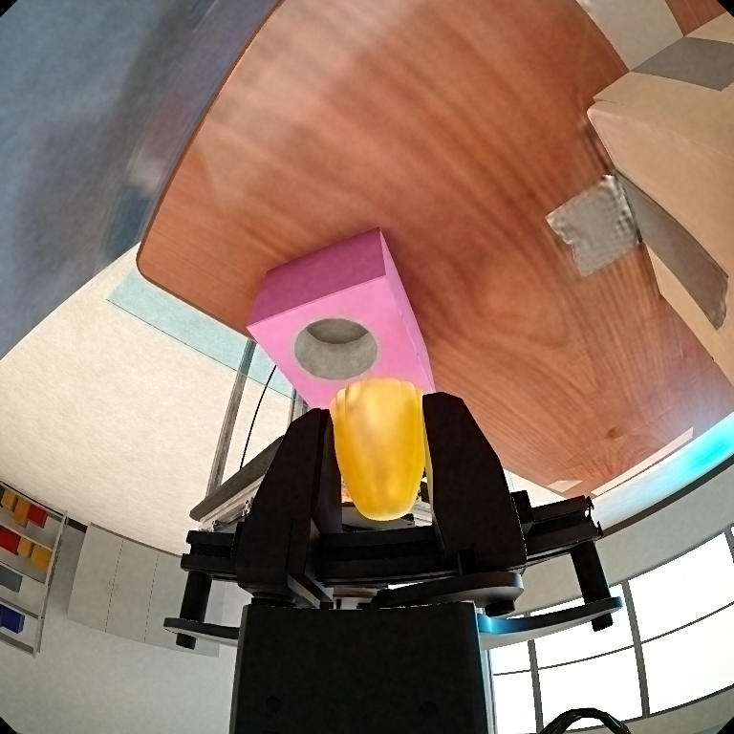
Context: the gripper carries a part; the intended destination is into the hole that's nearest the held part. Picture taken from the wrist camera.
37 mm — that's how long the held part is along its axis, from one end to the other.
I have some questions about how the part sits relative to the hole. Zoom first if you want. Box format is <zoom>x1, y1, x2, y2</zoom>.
<zoom>180, 280, 510, 610</zoom>
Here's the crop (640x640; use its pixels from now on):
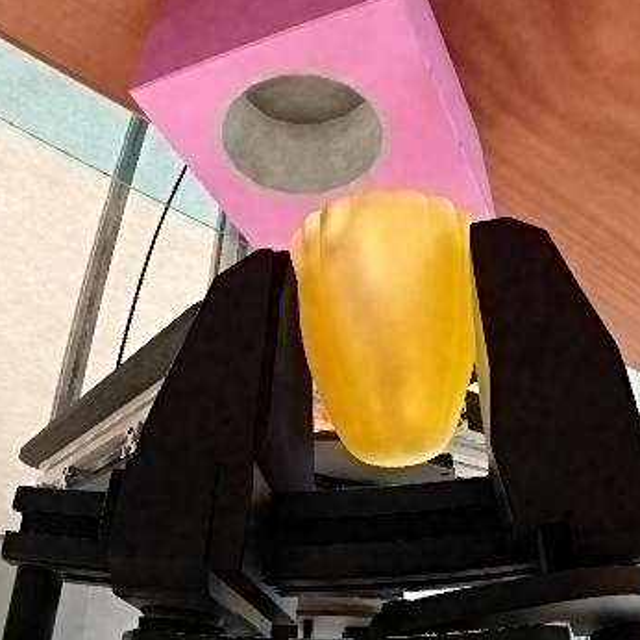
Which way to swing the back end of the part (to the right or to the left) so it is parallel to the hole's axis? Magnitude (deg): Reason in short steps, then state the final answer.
Leading end at [382, 242]
30 mm back along its center line: [395, 416]
If it were straight, that would be at [391, 409]
The difference has a component of 4.4 px to the right
At about 7.02 px/mm, that's 4.4 / 7.02 = 0.6 mm
Its back end leans asin(0.6 / 30) = 1° that way, so its leading end points to the left
=> 1 degree left
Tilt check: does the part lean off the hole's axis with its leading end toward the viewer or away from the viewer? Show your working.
Leading end at [382, 242]
30 mm back along its center line: [395, 416]
If it were straight, that would be at [391, 409]
The difference has a component of 7.5 px away from the viewer
At about 2.82 px/mm, that's 7.5 / 2.82 = 2.7 mm
Its back end leans asin(2.7 / 30) = 5° that way, so its leading end points toward the viewer
=> Toward
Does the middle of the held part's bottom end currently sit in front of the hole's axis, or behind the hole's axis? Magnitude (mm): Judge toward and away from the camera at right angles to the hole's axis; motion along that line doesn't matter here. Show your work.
Leading end at [382, 242], hole at [301, 139]
Gap along the axis ≈ 28.5 mm
Pushed straight in, it lands at [376, 126]
Its miss has a component of 12.8 px toward the viewer
Scale that way ≈ 3.76 px/mm
Offset = 12.8 / 3.76 = 3.4 mm
=> 3.4 mm in front
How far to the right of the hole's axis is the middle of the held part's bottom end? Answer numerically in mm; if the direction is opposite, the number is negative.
14.7
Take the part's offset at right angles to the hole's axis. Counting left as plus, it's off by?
-14.7 mm
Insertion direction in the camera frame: [-0.03, -0.72, 0.70]
